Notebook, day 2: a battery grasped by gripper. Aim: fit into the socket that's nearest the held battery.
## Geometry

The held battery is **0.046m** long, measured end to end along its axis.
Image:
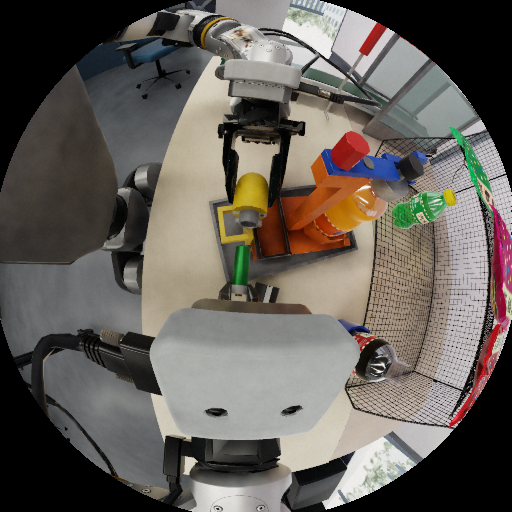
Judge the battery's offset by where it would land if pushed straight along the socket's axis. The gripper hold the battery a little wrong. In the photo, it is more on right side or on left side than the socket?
Left side
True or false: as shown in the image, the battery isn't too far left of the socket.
False
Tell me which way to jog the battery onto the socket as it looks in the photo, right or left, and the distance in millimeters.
Right, 2.3 millimeters
